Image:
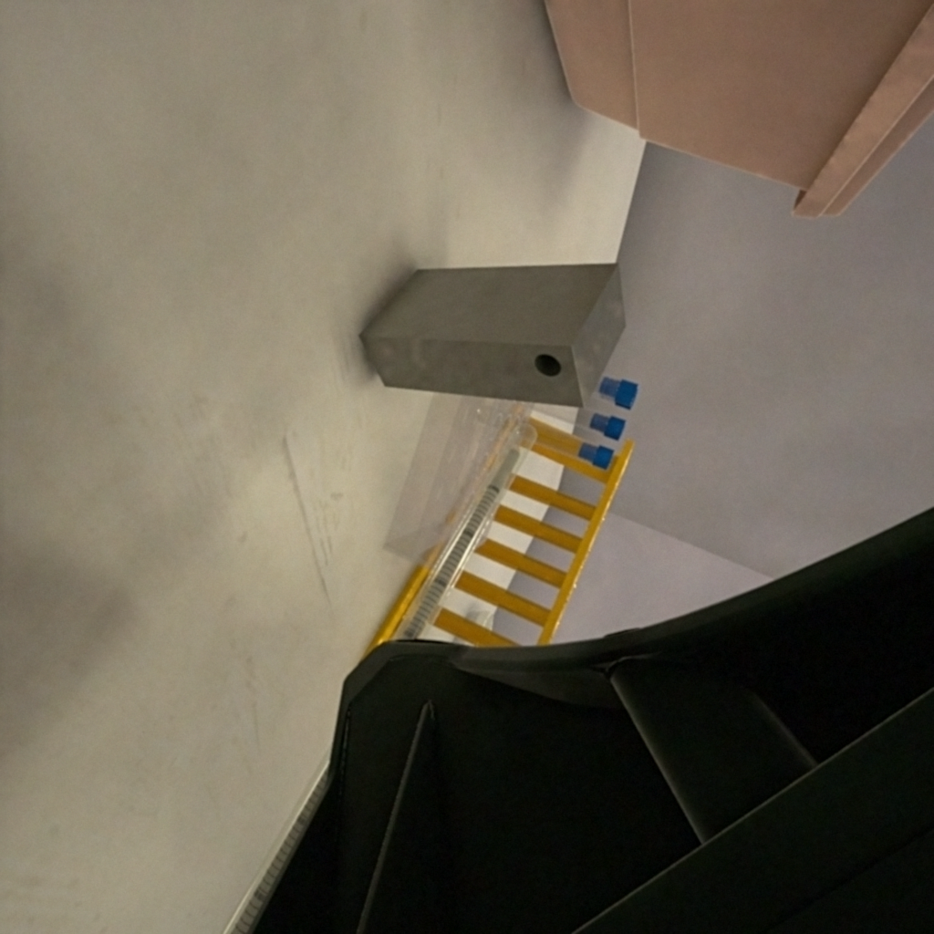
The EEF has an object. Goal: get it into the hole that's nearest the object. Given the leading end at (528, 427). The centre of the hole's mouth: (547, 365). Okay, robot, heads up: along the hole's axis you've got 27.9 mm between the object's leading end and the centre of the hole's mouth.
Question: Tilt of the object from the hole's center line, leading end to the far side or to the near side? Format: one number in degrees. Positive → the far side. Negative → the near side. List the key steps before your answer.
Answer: Leading end at (528, 427)
50 mm back along its center line: (428, 603)
If it were straight, that would be at (434, 596)
The difference has a component of 11.4 px to the far side
At about 1.48 px/mm, that's 11.4 / 1.48 = 7.7 mm
Its tail end leans asin(7.7 / 50) = 9° that way, so its leading end points to the near side
=> -9

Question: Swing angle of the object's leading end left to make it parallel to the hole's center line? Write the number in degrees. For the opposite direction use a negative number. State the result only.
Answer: 0

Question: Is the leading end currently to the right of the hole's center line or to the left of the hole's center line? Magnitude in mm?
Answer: 3.9 mm right

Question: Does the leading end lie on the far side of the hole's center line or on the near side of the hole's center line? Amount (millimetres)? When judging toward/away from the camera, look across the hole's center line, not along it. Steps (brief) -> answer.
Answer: Leading end at (528, 427), hole at (547, 365)
Gap along the axis ≈ 27.9 mm
Pushed straight in, it lands at (568, 357)
Its miss has a component of 16.9 px to the near side
Scale that way ≈ 2.57 px/mm
Offset = 16.9 / 2.57 = 6.6 mm
=> 6.6 mm to the near side
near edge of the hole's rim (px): (552, 356)
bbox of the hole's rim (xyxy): [534, 353, 561, 376]
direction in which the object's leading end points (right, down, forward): [0.48, -0.79, 0.38]
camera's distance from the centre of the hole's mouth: 16.5 cm
